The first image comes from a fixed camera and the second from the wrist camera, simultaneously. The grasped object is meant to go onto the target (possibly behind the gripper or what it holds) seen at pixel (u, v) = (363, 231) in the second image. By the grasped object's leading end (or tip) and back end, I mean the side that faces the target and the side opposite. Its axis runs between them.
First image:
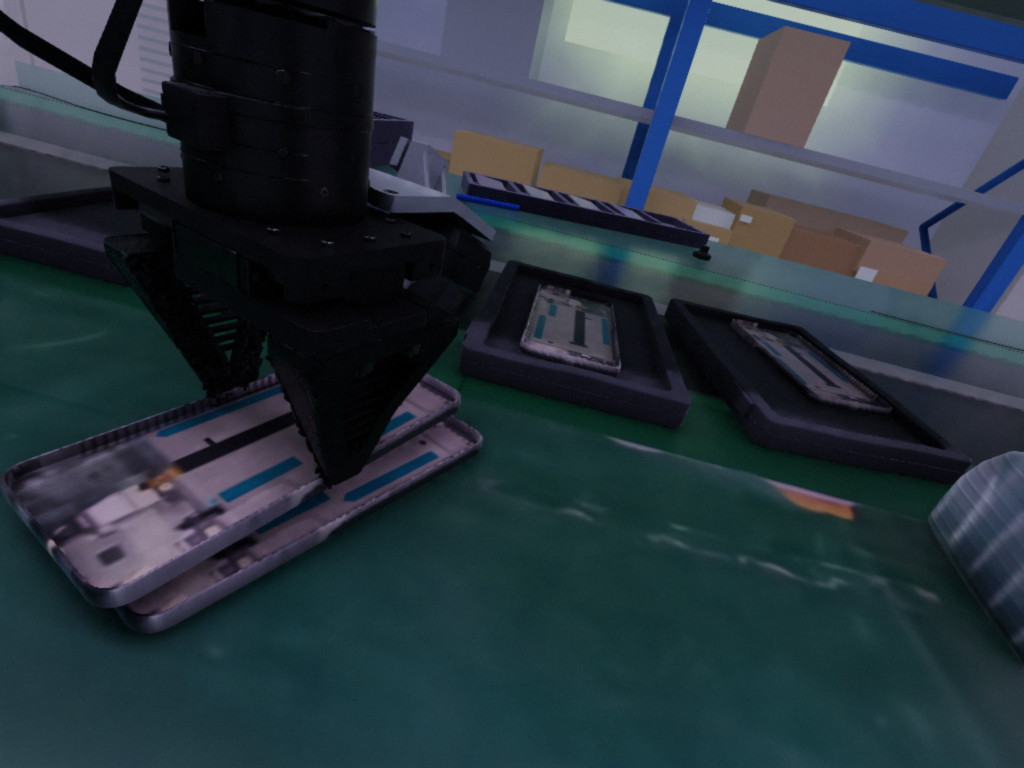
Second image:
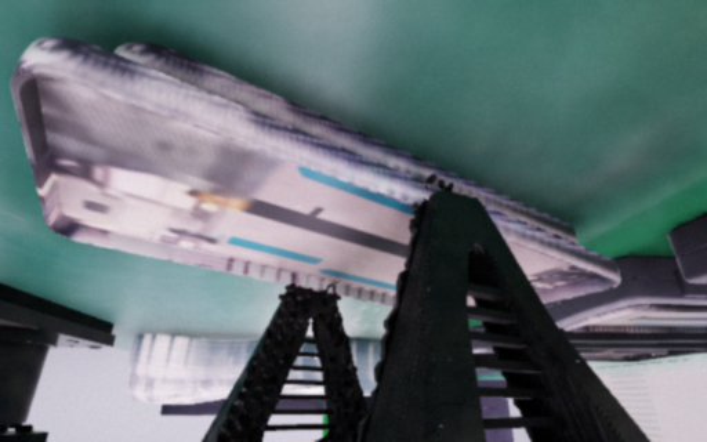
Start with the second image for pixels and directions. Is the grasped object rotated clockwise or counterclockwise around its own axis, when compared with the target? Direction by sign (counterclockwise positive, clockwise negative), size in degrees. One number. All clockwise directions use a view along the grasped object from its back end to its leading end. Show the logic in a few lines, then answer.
Across its leading end, its midline runs from (46, 145) to (528, 287)
Matched to the target, that would run from (44, 134) to (518, 290)
So it's rolled about 3° counterclockwise
So: 3

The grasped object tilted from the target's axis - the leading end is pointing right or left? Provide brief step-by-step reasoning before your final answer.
Leading end at (362, 238)
10 mm back along its center line: (361, 268)
If it were straight, that would be at (362, 268)
The difference has a component of 1.5 px left
At about 3.24 px/mm, that's 1.5 / 3.24 = 0.5 mm
Its back end leans asin(0.5 / 10) = 3° that way, so its leading end points right
So: Right

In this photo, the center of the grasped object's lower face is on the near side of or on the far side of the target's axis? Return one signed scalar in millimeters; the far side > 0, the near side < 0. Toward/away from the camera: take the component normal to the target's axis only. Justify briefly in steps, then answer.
The second image: leading end at (362, 238), target at (363, 231)
The first image: leading end at (280, 440), target at (310, 459)
Let g be the gap along the axis, d the offset away from the second image's camera, and s the offset to the right in the second image
s ≈ -0.6 mm
In the second image it looks 2.4 mm out along the axis: 0.92 g + 0.39 d = 2.4
In the first image it looks -12.6 mm across the axis (right is positive): 0.95 d + 0.3 s = -12.6
Solving: g = 8.2 mm, d = -13.1 mm
So: -13.1

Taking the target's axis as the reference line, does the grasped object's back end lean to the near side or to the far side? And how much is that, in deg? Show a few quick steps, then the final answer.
If it were straight, the grasped object would be seen about 68° from end-on
It's seen about 66° from end-on
Its back end leans 68 - 66 = 2° to the near side, so its leading end points to the far side
So: Near side, 2 degrees

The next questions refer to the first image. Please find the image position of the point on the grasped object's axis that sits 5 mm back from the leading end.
(280, 431)

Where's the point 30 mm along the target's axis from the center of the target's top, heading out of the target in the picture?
(313, 403)

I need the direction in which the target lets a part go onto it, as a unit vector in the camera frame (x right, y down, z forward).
[-0.22, 0.86, 0.46]

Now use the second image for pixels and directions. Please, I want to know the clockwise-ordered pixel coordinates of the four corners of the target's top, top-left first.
(102, 50), (588, 245), (444, 287), (82, 212)

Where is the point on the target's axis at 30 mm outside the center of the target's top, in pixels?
(365, 315)

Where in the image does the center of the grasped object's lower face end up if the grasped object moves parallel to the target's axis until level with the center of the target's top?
(361, 215)

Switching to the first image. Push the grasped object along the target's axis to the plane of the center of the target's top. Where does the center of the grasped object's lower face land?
(280, 455)
